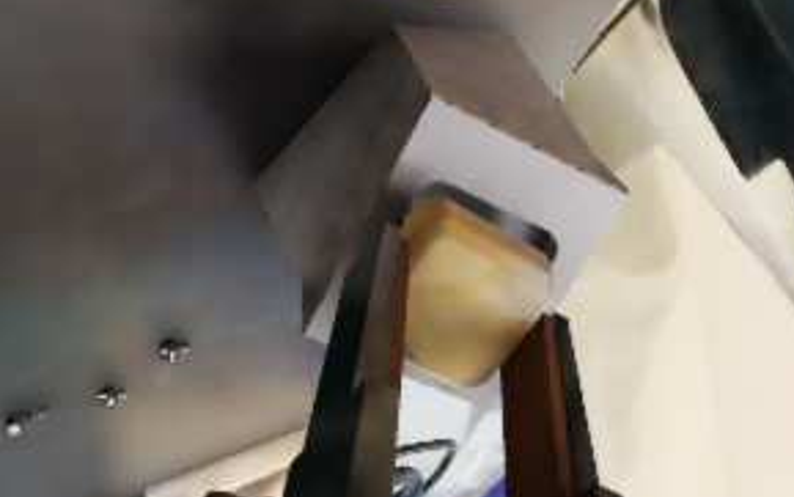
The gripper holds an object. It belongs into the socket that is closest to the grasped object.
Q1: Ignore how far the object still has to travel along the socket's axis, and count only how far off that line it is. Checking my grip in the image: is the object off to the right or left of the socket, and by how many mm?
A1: Left, 2.4 mm

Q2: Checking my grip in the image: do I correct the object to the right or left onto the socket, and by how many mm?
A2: Right, 2.4 mm

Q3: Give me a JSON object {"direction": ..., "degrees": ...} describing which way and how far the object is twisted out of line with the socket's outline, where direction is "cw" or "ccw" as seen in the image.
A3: {"direction": "cw", "degrees": 3.6}

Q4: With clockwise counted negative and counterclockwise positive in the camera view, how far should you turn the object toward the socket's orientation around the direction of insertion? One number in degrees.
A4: +3.6°
